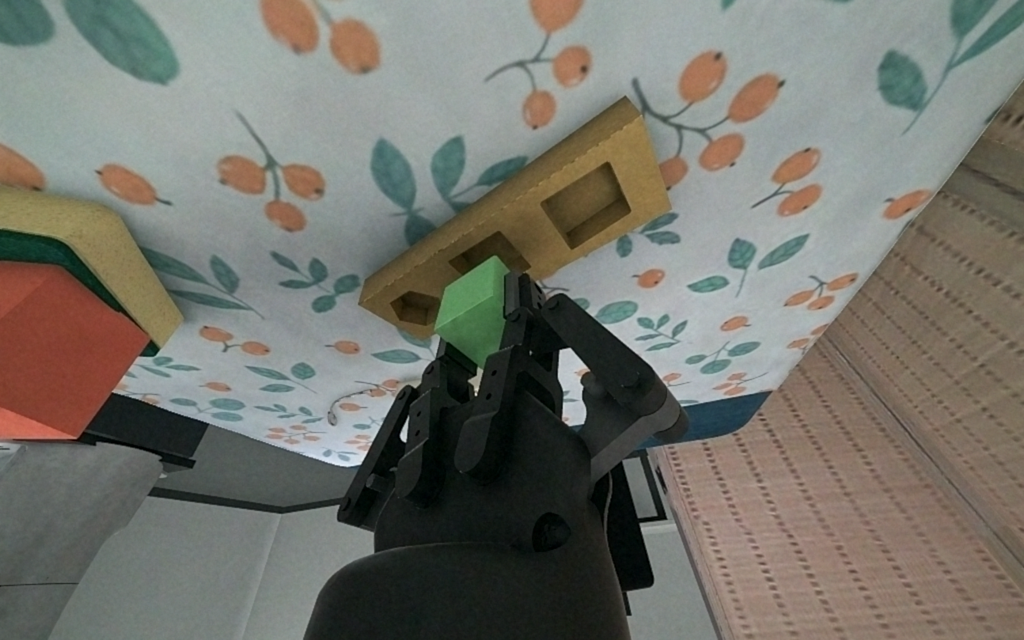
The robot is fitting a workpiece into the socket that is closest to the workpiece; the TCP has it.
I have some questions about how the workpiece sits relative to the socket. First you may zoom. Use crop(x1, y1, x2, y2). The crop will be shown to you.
crop(420, 180, 640, 400)
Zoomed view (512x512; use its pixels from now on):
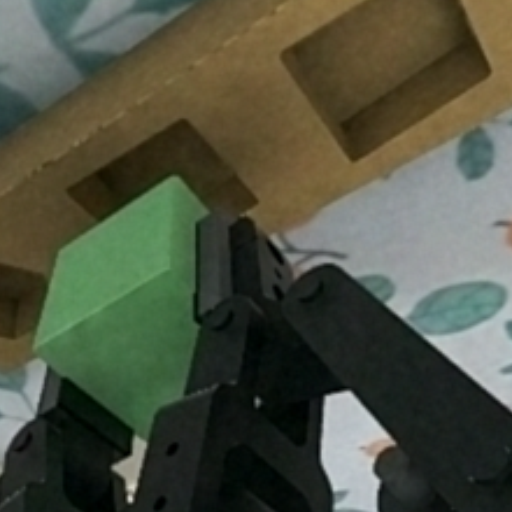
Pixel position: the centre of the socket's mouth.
(167, 200)
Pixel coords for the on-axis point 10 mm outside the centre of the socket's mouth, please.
(168, 227)
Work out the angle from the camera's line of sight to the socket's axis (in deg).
42°
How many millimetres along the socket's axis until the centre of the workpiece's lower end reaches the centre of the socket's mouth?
21 mm
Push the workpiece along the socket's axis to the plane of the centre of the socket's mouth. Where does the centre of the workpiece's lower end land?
(160, 207)
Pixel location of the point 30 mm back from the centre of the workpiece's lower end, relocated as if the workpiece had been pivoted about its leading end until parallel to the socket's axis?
(167, 360)
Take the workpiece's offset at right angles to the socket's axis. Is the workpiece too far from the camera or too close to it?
Too far from the camera, by 2 mm.
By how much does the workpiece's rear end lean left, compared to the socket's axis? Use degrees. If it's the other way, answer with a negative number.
4
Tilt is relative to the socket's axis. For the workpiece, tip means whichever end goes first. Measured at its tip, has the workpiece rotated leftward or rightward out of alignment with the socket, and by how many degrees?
Rightward, 4°
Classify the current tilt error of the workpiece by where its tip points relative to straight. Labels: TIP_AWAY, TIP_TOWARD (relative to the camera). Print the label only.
TIP_AWAY
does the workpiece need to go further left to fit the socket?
no
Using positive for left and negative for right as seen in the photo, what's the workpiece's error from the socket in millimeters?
+2 mm
